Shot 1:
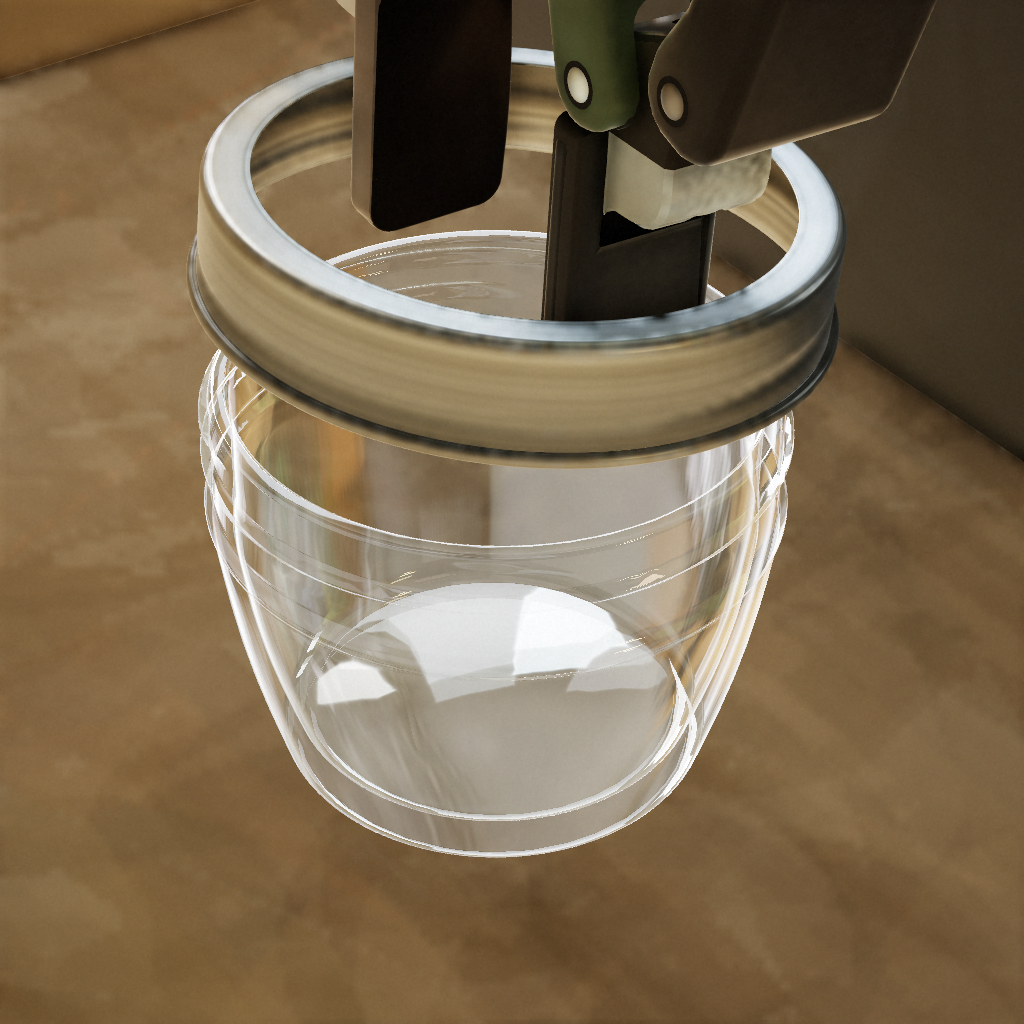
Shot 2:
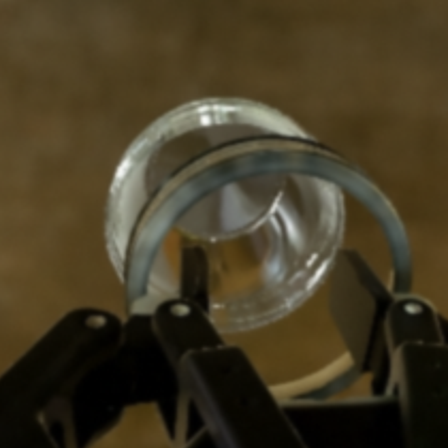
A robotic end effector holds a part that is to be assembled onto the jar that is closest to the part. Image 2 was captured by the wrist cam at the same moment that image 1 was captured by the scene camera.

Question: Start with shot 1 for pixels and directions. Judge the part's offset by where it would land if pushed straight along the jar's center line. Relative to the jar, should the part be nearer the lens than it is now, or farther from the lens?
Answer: Farther
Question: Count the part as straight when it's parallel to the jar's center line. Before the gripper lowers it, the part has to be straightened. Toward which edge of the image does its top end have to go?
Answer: Left
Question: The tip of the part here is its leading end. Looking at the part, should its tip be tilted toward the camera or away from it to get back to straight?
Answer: away
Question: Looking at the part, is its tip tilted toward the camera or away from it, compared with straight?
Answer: toward
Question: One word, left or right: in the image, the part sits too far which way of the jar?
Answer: right
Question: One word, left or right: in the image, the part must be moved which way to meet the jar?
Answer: left
